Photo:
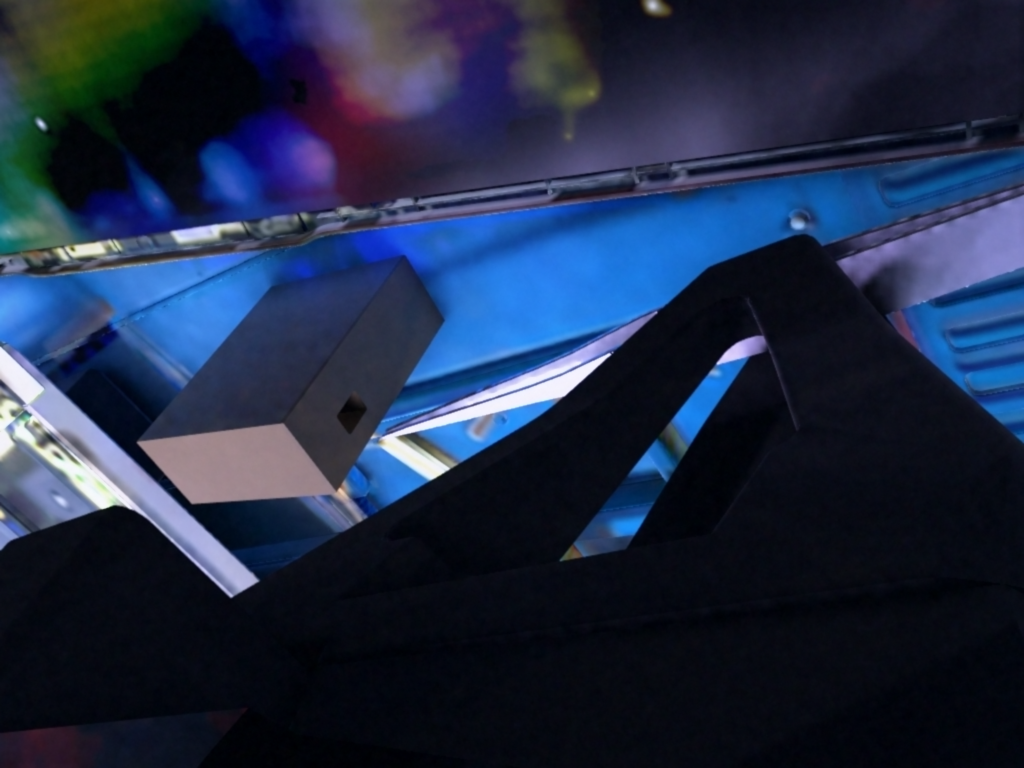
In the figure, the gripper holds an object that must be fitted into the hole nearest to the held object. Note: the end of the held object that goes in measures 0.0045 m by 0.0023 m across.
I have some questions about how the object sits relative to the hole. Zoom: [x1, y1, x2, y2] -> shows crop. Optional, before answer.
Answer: [300, 330, 510, 540]
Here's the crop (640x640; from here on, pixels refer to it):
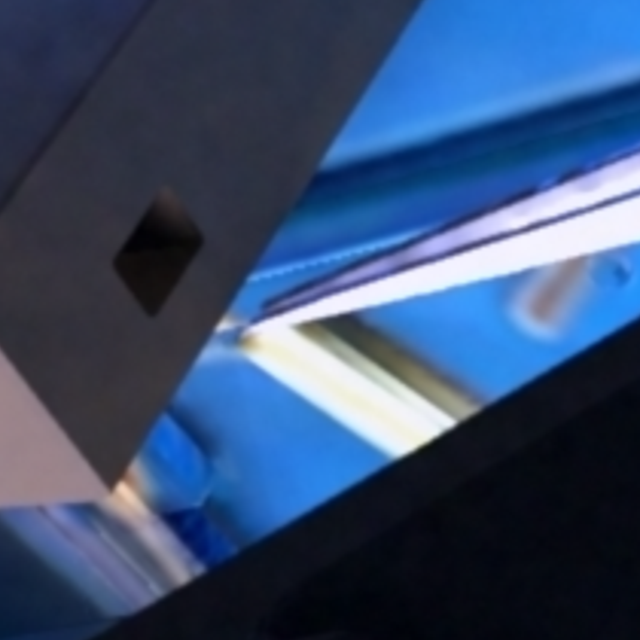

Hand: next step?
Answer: Tilt the object's back end 9° down in the image and 3° away from the camera, pivoting on its leading end. Move the object 0.41 cm up in the image and 0.70 cm towards the camera. Then guide it straight in.

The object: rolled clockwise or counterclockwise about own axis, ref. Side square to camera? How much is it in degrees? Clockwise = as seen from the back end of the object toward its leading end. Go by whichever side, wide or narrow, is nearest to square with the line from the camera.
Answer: Counterclockwise, 30°

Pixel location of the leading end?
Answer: (259, 315)

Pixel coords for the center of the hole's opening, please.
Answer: (159, 251)

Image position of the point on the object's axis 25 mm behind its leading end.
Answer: (612, 199)

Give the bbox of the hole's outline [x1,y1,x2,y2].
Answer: [109, 181, 206, 322]

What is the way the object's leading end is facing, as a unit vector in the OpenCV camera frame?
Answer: [-0.78, 0.26, 0.57]

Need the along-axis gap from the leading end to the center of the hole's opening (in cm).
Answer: 0.04 cm

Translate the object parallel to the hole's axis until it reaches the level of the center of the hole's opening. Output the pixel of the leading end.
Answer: (254, 316)
